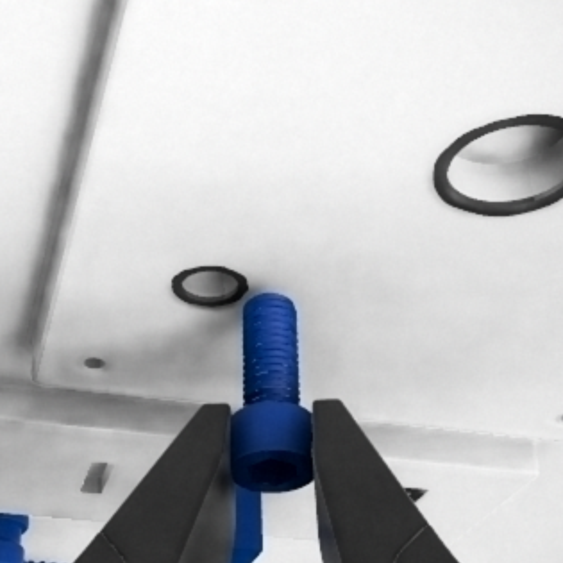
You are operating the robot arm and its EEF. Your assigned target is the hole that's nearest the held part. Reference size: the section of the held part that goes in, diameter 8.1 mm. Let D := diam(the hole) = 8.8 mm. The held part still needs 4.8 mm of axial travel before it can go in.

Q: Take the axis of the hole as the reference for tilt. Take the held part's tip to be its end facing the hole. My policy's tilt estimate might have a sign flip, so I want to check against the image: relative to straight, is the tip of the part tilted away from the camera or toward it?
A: The tip is tilted away from the camera.

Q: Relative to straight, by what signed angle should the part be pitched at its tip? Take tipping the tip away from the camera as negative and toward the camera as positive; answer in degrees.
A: +5.7°

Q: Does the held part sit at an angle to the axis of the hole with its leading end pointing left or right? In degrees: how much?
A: Right, 0.6°

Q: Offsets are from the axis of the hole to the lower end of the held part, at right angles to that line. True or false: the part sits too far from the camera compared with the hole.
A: False

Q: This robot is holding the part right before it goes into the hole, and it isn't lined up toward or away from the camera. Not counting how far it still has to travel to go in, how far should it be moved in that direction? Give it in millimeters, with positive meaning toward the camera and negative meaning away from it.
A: -0.8 mm

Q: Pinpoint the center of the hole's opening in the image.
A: (209, 286)

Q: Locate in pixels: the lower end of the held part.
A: (269, 309)

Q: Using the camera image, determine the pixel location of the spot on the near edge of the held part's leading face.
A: (269, 292)

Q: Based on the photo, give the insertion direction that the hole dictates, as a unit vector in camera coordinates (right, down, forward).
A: [0.01, -0.89, 0.45]

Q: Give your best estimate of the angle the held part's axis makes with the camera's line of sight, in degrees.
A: 53.3°

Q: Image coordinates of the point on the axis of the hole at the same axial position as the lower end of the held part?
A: (210, 313)

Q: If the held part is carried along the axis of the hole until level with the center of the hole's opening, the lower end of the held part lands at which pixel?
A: (268, 282)

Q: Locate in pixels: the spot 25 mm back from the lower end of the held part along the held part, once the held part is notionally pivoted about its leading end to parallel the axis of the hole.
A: (274, 460)
